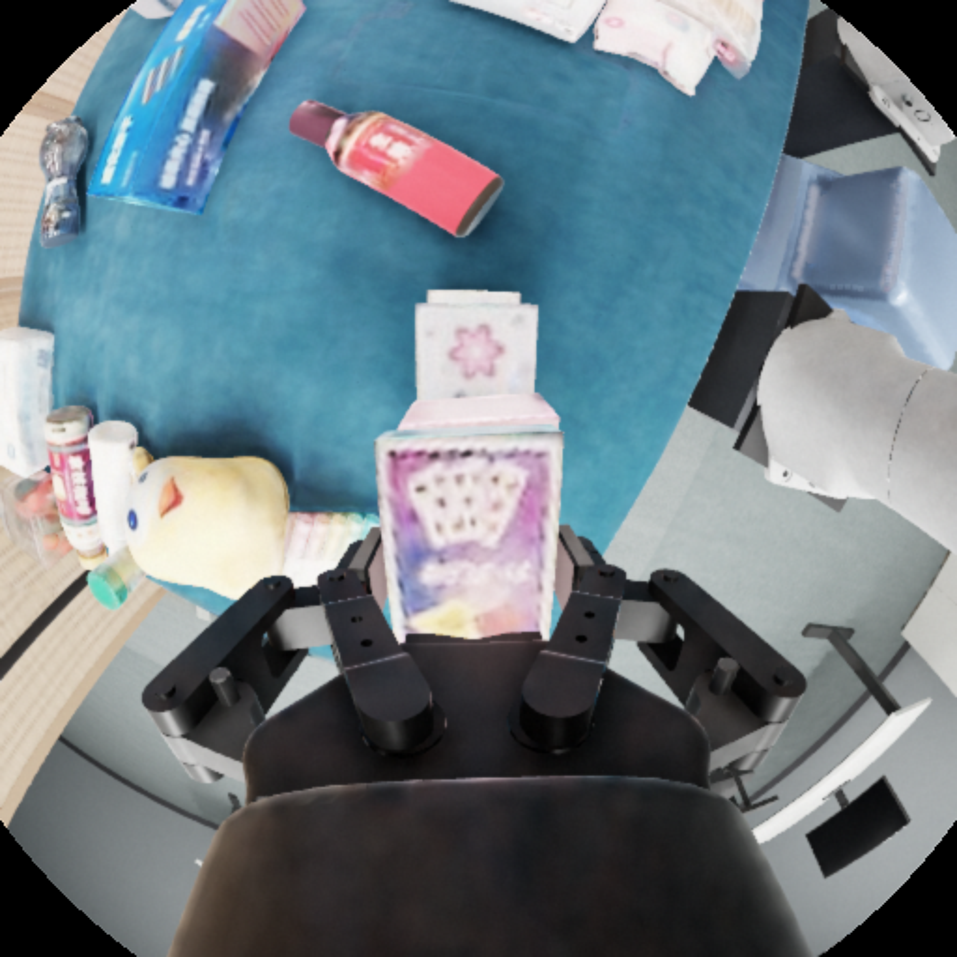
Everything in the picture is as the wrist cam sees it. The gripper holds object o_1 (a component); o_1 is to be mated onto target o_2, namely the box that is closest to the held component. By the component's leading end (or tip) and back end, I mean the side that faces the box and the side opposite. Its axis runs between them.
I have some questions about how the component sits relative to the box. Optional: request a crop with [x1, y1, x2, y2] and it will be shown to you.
[230, 360, 590, 720]
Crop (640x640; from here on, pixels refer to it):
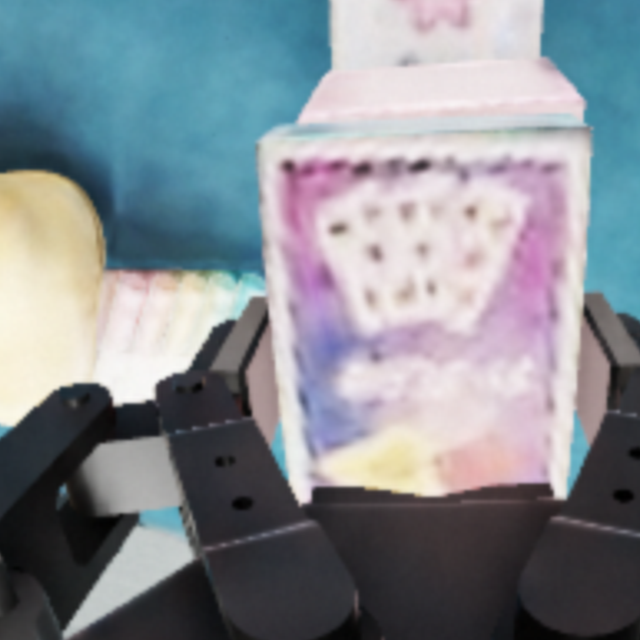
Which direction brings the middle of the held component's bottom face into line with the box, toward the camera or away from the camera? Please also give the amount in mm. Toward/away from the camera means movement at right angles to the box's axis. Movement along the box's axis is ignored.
3.0 mm away
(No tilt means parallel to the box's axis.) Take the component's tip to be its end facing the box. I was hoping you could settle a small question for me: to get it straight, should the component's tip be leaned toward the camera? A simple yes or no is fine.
Yes
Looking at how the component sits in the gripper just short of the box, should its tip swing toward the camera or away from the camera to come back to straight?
Its tip should swing 8° toward the camera.
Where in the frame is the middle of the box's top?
[433, 299]
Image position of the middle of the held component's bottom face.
[425, 328]
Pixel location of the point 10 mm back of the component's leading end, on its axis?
[425, 348]
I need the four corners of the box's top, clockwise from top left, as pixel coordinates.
[280, 101], [587, 100], [554, 449], [314, 452]
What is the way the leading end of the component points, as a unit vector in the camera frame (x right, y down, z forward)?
[-0.03, -0.26, 0.96]
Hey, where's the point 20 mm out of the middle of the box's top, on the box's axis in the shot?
[435, 345]
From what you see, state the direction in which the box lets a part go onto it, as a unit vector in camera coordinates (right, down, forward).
[-0.03, -0.39, 0.92]
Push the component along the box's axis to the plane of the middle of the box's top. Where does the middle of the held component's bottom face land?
[424, 289]
